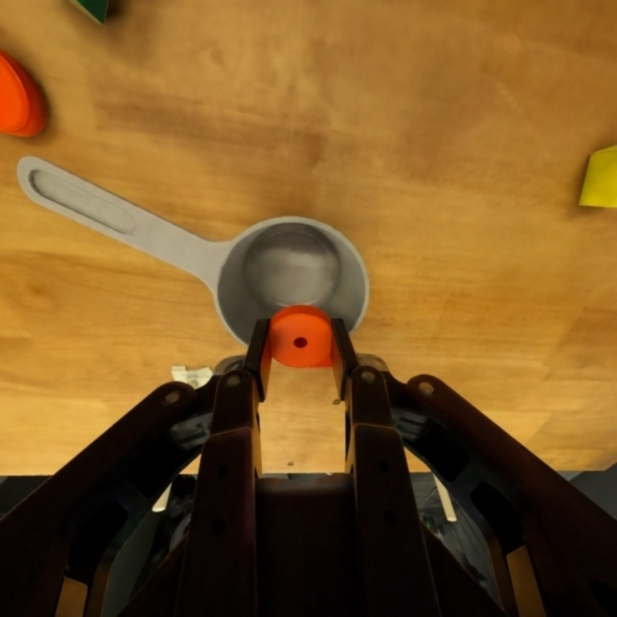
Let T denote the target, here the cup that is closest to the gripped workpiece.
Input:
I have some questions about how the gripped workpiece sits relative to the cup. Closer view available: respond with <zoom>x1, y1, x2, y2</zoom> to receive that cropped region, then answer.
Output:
<zoom>120, 90, 450, 420</zoom>
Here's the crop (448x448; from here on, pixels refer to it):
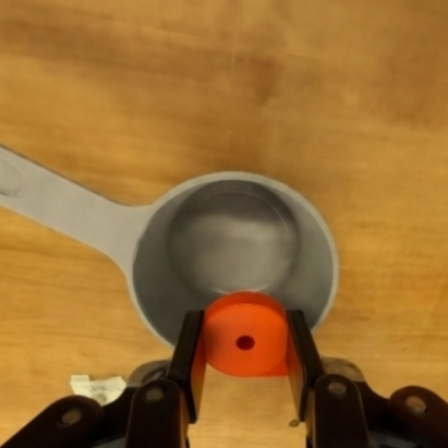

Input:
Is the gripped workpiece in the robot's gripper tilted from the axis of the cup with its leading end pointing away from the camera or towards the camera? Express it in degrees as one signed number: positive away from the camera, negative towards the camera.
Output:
-4

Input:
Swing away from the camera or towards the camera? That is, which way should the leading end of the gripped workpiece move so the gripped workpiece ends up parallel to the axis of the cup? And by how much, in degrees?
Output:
Away, 4°

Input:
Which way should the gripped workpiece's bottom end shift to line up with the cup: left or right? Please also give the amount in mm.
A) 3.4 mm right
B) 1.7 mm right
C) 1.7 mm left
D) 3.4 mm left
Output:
D

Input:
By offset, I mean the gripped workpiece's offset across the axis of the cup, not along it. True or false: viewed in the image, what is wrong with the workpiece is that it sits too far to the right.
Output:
True

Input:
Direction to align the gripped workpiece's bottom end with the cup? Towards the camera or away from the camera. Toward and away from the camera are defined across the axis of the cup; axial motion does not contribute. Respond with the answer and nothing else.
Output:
Towards

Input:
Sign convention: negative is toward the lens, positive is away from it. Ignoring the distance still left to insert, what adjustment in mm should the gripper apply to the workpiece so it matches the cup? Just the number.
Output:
-17.1

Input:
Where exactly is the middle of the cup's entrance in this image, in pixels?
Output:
(235, 286)

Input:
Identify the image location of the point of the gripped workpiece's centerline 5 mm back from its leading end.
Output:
(246, 336)

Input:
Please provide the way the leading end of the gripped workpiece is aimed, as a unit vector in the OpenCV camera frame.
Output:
[-0.04, -0.51, 0.86]

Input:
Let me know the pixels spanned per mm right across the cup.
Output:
2.4

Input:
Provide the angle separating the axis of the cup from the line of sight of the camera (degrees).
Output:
25°

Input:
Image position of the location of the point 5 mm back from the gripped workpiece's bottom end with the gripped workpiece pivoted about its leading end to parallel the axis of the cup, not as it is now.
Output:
(246, 335)

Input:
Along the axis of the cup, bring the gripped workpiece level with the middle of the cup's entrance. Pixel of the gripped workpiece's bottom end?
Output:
(245, 321)

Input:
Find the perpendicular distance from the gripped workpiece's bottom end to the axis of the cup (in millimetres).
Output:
17.5 mm
